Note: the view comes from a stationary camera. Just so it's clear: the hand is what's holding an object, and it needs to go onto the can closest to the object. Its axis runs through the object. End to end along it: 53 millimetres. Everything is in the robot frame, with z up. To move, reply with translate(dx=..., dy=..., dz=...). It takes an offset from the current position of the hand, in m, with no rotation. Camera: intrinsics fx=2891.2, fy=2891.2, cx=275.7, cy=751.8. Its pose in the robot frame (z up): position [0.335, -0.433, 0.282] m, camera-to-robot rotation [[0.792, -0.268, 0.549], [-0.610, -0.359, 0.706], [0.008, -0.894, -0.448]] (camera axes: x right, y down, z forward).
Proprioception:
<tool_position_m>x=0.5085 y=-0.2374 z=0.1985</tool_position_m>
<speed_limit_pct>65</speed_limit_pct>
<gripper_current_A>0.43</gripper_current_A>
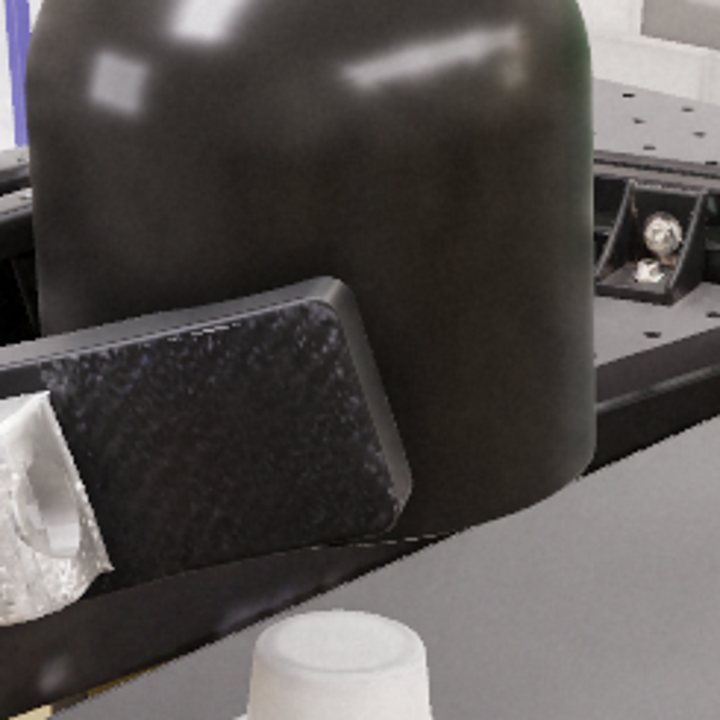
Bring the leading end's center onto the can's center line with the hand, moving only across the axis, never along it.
translate(dx=-0.0027, dy=-0.0068, dz=0.0000)

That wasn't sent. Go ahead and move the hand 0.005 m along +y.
translate(dx=0.0000, dy=0.0050, dz=0.0000)
